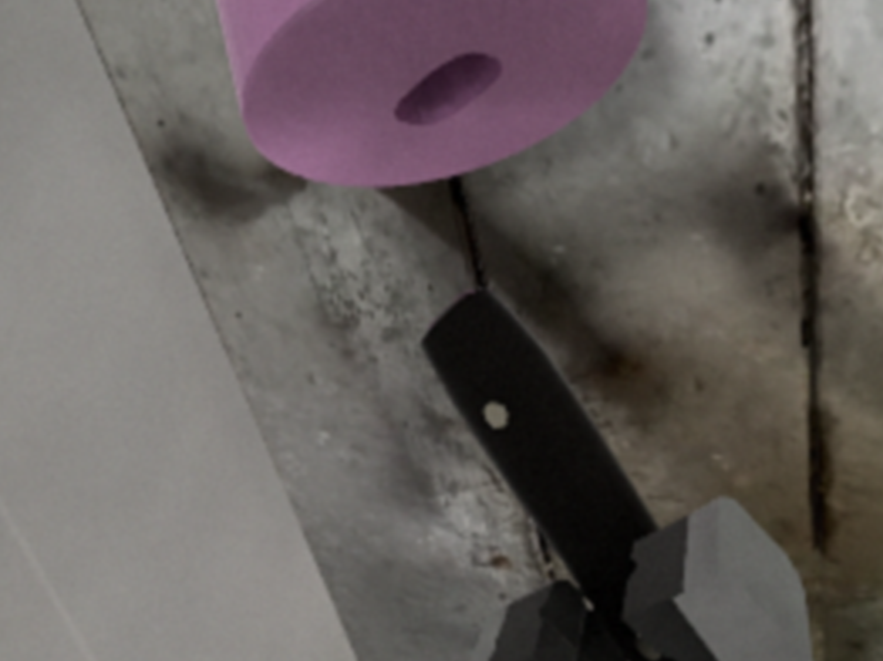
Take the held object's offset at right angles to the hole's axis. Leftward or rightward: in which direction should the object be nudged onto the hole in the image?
Rightward
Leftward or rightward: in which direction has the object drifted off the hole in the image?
Leftward
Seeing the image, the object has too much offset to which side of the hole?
The left
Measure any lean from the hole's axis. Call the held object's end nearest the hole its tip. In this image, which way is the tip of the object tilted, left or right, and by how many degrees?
Left, 17.3 degrees
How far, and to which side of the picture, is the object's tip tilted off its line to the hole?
17.3° to the left
